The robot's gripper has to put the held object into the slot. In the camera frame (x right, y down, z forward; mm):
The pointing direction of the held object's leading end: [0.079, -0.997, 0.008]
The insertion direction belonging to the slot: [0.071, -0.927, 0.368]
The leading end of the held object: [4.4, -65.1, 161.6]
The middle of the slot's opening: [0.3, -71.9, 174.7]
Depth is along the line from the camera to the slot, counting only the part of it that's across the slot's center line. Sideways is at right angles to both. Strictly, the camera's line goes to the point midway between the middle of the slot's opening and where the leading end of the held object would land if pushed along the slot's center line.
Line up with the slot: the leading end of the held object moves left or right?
Left
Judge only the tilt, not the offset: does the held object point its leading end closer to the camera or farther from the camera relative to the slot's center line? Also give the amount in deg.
21° closer
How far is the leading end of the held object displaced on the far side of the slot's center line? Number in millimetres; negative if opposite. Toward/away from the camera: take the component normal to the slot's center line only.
-9.8
